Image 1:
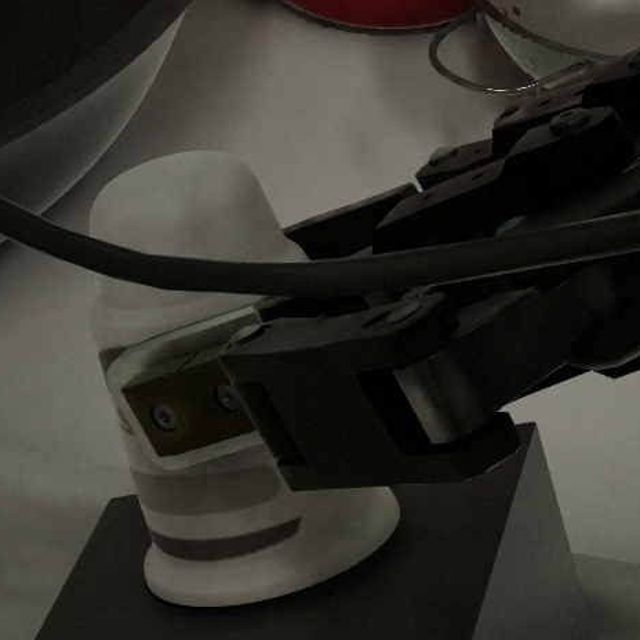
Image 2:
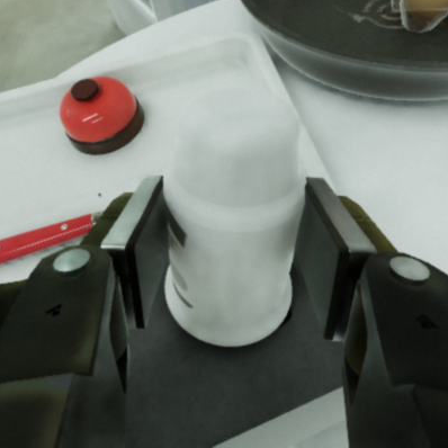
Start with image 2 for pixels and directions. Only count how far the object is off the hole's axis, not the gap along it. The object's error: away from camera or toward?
Toward the camera.
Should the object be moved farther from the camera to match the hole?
Yes
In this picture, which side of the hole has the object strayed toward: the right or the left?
It has strayed toward the left.
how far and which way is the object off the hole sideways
3.8 mm left
